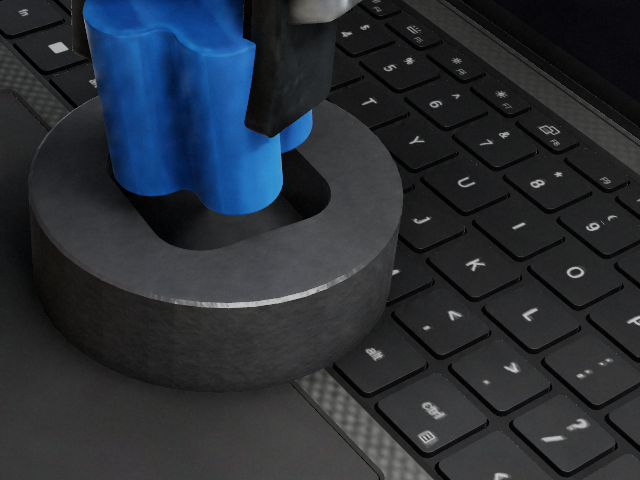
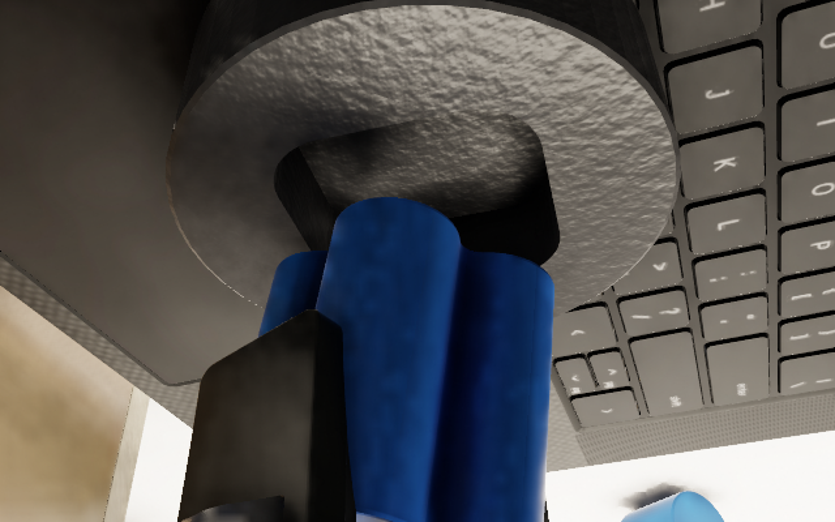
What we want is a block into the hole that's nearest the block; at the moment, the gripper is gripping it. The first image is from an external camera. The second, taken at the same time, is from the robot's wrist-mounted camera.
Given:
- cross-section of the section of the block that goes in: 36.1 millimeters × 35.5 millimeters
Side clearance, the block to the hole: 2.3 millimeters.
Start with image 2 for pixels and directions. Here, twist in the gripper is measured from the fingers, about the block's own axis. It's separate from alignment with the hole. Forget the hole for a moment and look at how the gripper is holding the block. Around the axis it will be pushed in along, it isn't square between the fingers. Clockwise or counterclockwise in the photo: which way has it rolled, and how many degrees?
counterclockwise, 14 degrees
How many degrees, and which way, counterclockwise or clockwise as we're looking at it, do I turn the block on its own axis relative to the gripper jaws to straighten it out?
14 degrees clockwise
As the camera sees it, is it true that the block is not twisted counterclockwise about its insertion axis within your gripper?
No
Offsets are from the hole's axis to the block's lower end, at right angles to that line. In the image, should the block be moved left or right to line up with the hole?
Right
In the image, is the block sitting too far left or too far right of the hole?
Left
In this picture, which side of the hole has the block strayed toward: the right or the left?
It has strayed toward the left.
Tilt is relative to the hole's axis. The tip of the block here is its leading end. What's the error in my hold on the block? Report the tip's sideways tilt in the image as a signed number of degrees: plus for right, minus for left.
8°
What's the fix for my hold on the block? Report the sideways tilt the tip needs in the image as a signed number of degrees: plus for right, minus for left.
-8°
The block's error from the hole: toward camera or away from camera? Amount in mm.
Away from camera, 3.0 mm.
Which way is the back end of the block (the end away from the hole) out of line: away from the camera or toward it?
Away from the camera
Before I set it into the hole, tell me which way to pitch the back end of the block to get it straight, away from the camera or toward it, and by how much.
Toward the camera by 4°
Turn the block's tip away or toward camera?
away
